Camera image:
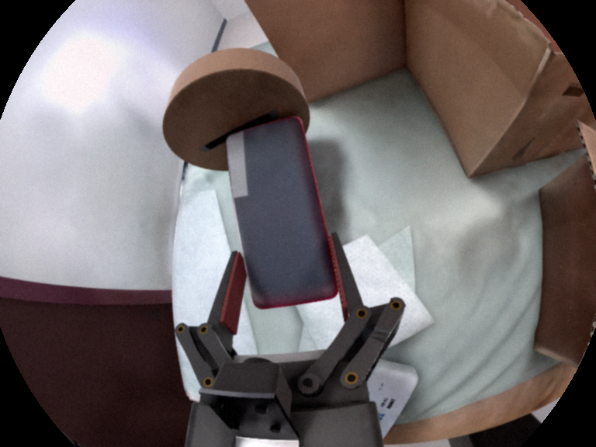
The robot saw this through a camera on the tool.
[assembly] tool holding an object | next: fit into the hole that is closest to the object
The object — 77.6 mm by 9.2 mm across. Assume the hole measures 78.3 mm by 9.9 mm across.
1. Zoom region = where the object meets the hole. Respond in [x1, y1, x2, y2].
[90, 60, 420, 390]
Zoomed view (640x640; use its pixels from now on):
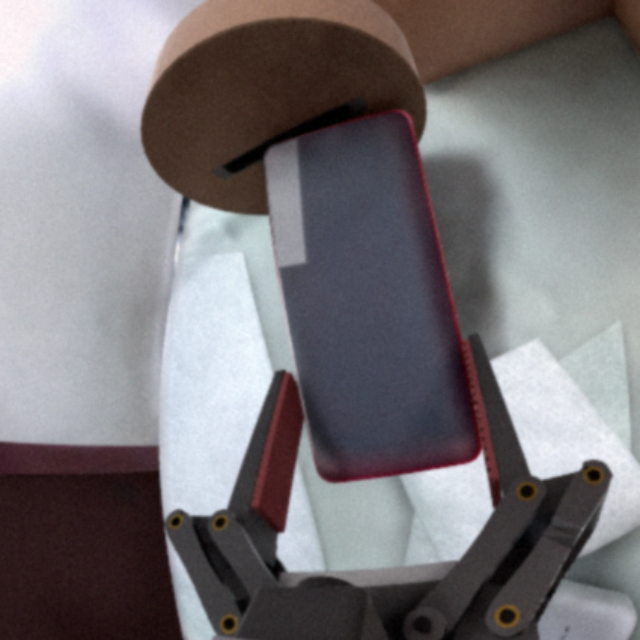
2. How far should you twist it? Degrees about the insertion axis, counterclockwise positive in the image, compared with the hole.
+11
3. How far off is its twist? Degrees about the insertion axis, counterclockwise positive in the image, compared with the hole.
-11
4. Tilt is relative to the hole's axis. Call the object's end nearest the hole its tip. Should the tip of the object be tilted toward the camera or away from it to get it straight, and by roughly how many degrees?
Away from the camera, 12°
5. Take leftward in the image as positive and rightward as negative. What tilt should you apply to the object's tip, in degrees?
-2°
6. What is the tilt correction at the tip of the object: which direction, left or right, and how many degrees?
Right, 2°
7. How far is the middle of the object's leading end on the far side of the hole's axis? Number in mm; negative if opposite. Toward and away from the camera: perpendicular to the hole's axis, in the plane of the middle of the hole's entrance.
-8.0
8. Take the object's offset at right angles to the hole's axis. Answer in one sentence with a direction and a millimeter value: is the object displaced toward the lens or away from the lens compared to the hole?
It is displaced 8.0 mm toward the lens.
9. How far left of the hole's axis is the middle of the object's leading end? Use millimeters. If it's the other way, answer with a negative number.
-25.9
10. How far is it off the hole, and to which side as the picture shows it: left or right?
25.9 mm to the right
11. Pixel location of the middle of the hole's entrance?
(284,140)
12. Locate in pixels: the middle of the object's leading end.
(334,129)
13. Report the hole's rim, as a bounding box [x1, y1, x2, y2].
[221, 103, 355, 174]
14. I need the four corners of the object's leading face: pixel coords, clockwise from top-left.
(267,145), (400,107), (402,116), (273,152)
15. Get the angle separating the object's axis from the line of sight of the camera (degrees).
59 deg
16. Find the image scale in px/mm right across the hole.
1.9
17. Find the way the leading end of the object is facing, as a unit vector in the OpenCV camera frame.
[-0.20, -0.98, 0.07]
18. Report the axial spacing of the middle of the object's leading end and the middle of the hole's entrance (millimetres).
3.8 mm
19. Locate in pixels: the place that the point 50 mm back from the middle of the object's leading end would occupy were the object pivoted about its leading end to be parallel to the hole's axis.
(345,209)
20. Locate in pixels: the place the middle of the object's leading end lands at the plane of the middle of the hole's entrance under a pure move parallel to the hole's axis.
(333,124)
